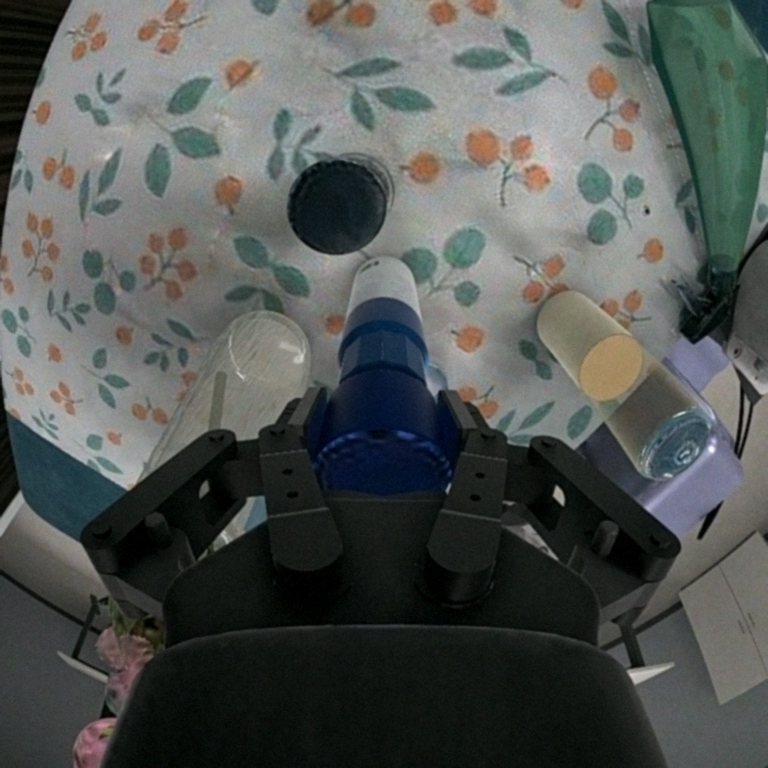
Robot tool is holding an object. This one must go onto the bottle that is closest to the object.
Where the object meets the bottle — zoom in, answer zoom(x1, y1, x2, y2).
zoom(310, 320, 520, 530)
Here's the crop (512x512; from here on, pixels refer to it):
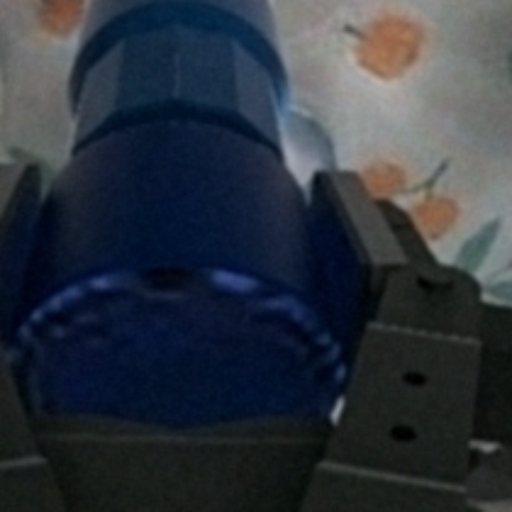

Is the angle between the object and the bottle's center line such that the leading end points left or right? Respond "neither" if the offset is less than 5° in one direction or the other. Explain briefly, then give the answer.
Leading end at (175, 232)
30 mm back along its center line: (174, 367)
If it were straight, that would be at (173, 358)
The difference has a component of 1.1 px right
At about 6.9 px/mm, that's 1.1 / 6.9 = 0.2 mm
Its back end leans asin(0.2 / 30) = 0° that way
So: neither

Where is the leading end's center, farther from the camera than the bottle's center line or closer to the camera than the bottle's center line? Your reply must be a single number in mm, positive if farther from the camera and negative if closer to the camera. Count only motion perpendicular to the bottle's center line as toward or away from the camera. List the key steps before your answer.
Leading end at (175, 232), bottle at (176, 199)
Gap along the axis ≈ 9.2 mm
Pushed straight on, it lands at (176, 200)
Its miss has a component of 1.5 px farther from the camera
Scale that way ≈ 4.6 px/mm
Offset = 1.5 / 4.6 = 0.3 mm
So: 0.3

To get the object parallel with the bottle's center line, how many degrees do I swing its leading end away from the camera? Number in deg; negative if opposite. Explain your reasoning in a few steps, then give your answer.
If it were straight, the object would be seen about 37° from end-on
It's seen about 41° from end-on
Its back end leans 41 - 37 = 4° farther from the camera, so its leading end points closer to the camera
So: 4

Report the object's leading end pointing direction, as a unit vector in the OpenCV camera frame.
[0.00, -0.60, 0.80]

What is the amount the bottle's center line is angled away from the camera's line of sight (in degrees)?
35

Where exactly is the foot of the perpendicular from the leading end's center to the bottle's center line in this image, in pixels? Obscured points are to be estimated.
(175, 230)

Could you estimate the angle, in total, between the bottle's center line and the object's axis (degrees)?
4
